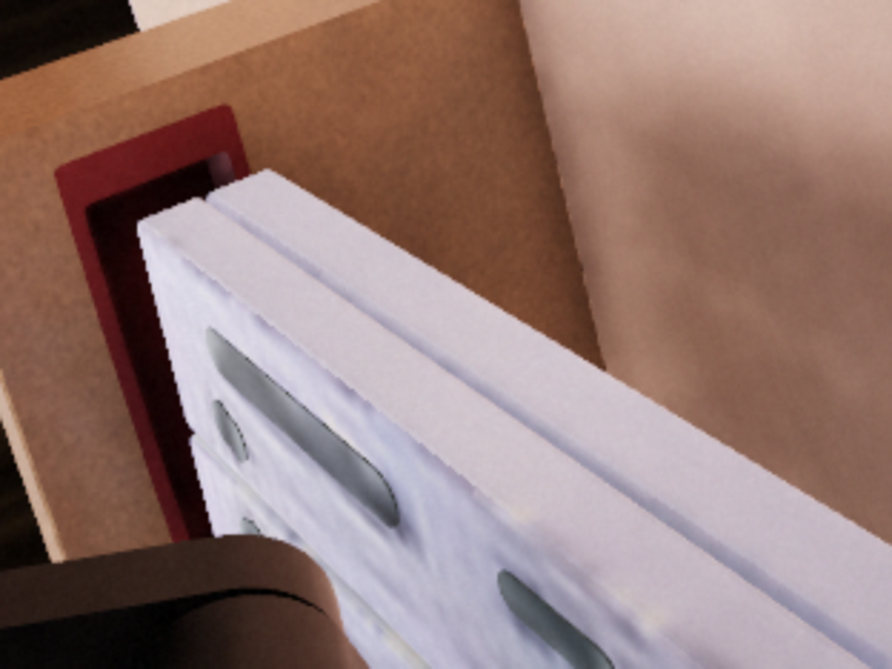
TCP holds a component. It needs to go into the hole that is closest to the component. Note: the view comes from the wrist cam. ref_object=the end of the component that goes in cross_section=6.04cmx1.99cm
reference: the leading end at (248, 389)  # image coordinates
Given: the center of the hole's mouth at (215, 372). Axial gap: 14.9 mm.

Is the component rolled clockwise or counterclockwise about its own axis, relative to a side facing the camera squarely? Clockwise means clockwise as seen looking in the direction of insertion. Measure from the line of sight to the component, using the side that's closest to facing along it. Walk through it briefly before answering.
Across its leading end, its midline runs from (182, 420) to (310, 359)
Square to the camera, that would run from (198, 446) to (296, 333)
So it's rolled about 29° clockwise
=> clockwise
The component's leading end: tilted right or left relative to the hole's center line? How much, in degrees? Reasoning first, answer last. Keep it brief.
Leading end at (248, 389)
50 mm back along its center line: (444, 563)
If it were straight, that would be at (398, 556)
The difference has a component of 49.0 px right
At about 8.59 px/mm, that's 49.0 / 8.59 = 5.7 mm
Its tail end leans asin(5.7 / 50) = 7° that way, so its leading end points left
=> 7° left
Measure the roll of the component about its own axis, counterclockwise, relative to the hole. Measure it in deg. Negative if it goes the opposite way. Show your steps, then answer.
Across its leading end, its midline runs from (182, 420) to (310, 359)
Matched to the hole, that would run from (183, 423) to (310, 356)
So it's rolled about 2° clockwise
=> -2
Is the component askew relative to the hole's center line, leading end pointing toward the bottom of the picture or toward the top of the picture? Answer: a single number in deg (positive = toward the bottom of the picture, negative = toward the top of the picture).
-3
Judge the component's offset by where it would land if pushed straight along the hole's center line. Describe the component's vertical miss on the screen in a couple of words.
Too far up
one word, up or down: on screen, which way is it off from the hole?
up
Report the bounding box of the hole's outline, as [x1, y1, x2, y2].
[80, 150, 336, 588]
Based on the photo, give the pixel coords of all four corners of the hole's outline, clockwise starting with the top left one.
(80, 207), (227, 150), (336, 520), (204, 588)
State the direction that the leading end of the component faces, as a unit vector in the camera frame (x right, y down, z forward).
[-0.56, -0.17, 0.81]
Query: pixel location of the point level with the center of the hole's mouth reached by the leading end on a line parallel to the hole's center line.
(214, 352)
